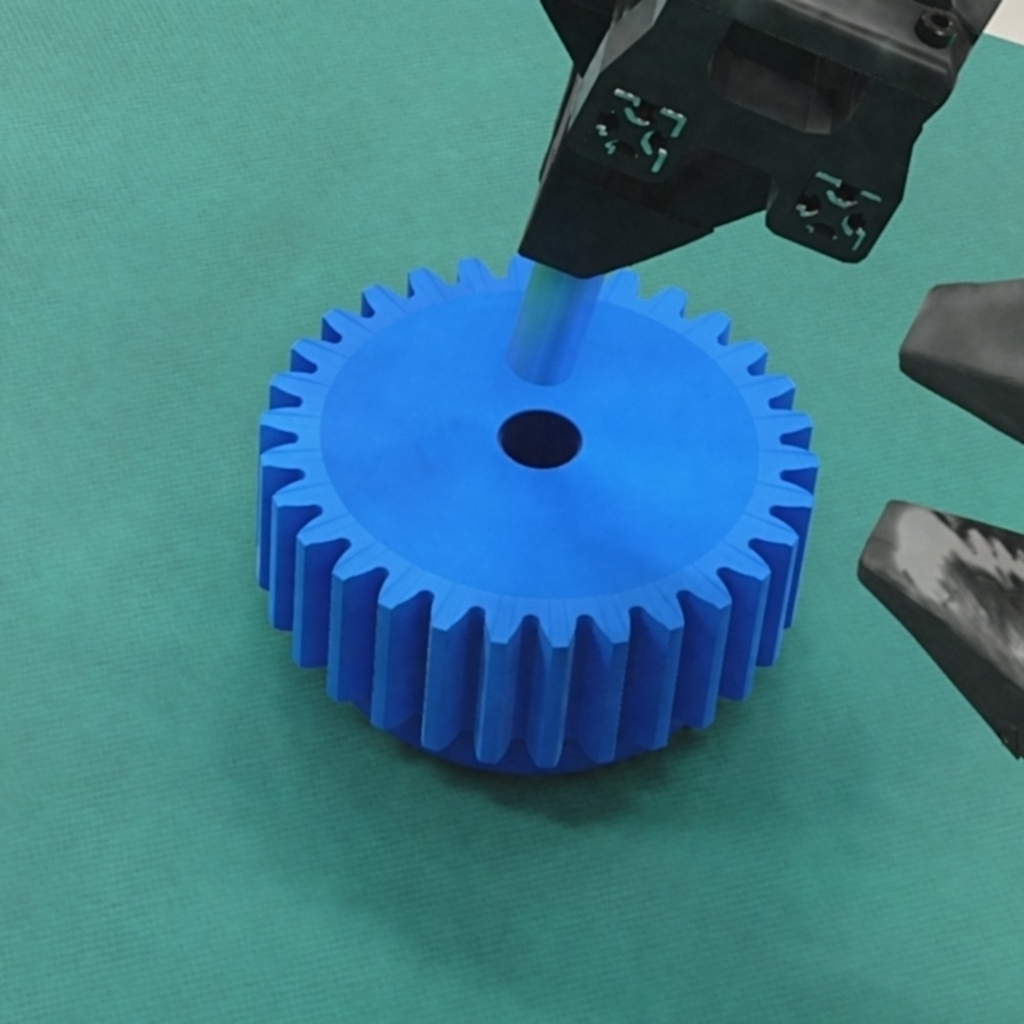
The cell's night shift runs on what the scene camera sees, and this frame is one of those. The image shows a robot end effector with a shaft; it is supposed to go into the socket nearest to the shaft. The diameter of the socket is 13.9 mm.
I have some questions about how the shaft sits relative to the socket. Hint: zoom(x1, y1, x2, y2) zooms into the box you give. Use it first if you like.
zoom(370, 160, 720, 510)
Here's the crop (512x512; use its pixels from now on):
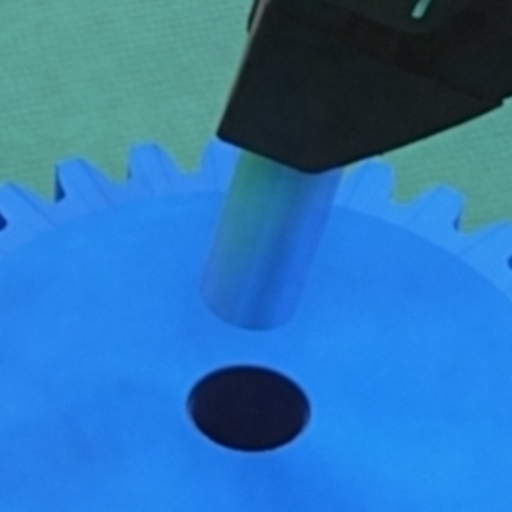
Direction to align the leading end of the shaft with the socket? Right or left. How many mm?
Right, 1.4 mm
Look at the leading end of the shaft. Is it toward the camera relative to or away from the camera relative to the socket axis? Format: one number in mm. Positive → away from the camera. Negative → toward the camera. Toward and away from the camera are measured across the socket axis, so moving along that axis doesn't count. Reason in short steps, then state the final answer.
Lower end at x=248, y=295, socket at x=248, y=407
Gap along the axis ≈ 14.8 mm
Pushed straight in, it lands at x=239, y=385
Its miss has a component of 20.5 px away from the camera
Scale that way ≈ 5.83 px/mm
Offset = 20.5 / 5.83 = 3.5 mm
So: 3.5
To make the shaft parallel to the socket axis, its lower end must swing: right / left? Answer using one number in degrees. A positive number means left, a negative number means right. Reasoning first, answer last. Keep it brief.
Lower end at x=248, y=295
10 mm back along its center line: x=267, y=235
If it were straight, that would be at x=254, y=232
The difference has a component of 13.5 px right
At about 8.61 px/mm, that's 13.5 / 8.61 = 1.6 mm
Its top leans asin(1.6 / 10) = 9° that way, so its lower end points left
So: -9
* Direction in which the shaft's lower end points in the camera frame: [-0.22, 0.67, 0.71]
